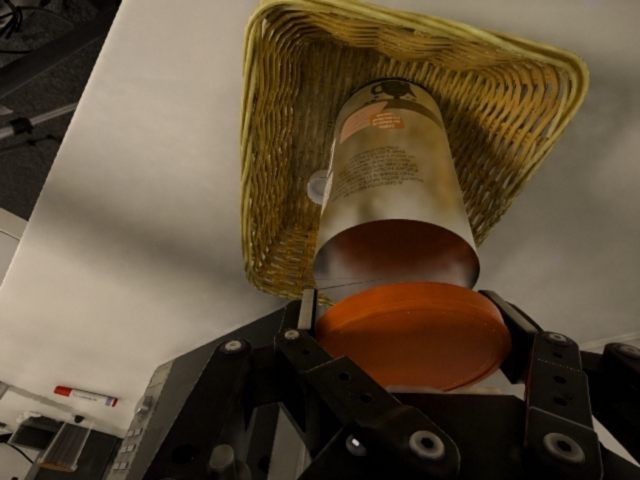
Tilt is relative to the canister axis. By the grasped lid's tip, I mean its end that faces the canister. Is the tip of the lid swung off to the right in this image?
No.
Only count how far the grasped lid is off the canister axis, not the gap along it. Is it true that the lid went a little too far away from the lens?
Yes
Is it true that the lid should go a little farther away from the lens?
No
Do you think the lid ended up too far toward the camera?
No
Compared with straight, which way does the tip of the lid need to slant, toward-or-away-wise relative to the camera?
Toward the camera
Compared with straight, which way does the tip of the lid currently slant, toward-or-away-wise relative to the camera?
Away from the camera
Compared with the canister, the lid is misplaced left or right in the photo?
Right
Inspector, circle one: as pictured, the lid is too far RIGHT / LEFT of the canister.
Right
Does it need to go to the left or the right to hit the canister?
left
